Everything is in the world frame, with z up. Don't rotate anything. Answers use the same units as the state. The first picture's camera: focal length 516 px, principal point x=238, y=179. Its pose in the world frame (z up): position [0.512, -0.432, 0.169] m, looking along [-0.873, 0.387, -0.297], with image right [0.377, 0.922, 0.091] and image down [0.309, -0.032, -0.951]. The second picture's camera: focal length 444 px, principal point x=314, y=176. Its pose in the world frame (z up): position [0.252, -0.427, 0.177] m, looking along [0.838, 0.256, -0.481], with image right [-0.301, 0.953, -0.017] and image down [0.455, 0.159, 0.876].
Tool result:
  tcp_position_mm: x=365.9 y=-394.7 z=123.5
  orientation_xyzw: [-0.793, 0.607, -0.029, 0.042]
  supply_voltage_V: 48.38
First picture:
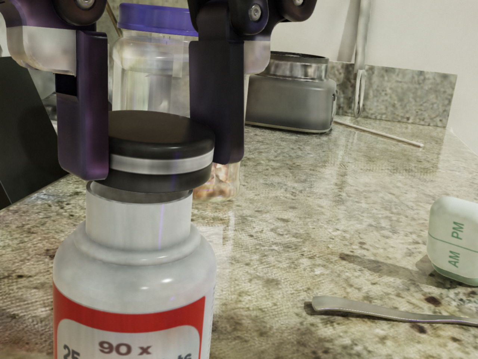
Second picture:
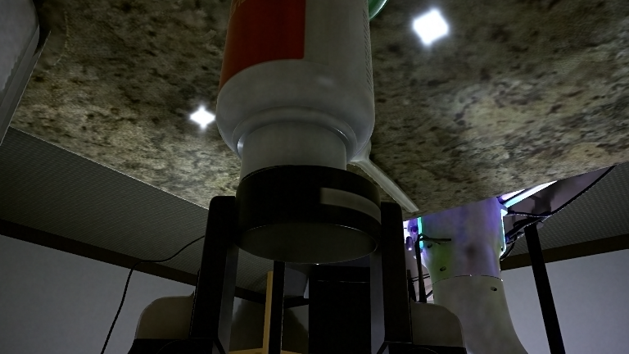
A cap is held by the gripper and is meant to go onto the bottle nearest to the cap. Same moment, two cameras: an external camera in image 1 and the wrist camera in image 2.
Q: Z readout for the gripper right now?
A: 123.5 mm
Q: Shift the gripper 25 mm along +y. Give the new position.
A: x=365.9 y=-369.7 z=123.5
